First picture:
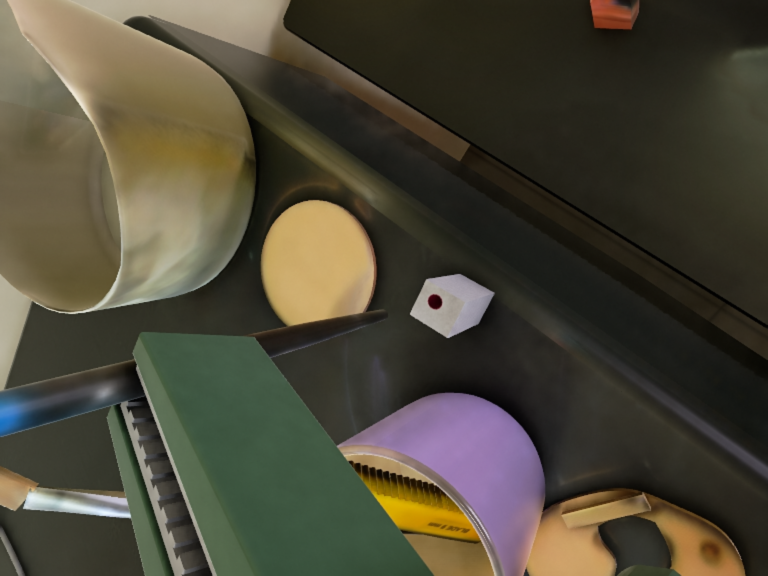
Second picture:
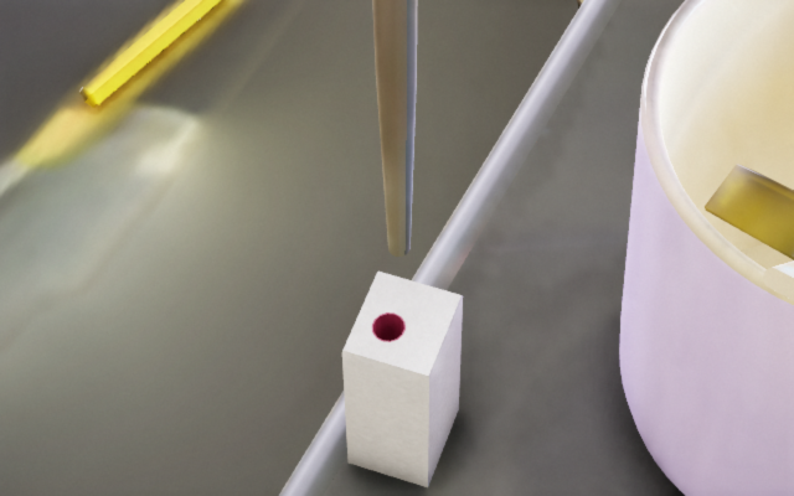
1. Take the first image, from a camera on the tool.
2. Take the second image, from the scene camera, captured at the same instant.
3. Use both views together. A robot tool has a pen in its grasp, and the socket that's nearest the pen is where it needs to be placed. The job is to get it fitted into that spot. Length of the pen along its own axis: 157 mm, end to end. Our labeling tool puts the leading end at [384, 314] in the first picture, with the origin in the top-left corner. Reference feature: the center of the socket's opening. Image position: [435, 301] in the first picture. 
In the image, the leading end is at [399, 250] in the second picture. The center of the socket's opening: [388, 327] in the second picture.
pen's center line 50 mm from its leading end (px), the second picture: [395, 62]
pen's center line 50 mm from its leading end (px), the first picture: [300, 336]
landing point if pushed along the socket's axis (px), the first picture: [421, 304]
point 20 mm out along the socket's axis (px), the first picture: [415, 307]
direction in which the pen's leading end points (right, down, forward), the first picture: [0.47, -0.07, 0.88]
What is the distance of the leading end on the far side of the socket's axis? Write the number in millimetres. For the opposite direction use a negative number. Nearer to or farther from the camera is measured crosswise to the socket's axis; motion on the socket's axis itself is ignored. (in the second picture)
-6.0
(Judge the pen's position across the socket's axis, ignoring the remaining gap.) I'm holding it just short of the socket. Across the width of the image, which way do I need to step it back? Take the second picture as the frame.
To the left.
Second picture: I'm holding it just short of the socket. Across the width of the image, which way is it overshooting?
To the right.
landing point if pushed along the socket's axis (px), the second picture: [400, 353]
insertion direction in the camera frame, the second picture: [0.01, 0.58, 0.81]
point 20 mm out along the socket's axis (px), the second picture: [387, 267]
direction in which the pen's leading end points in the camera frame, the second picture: [0.01, 0.58, 0.81]
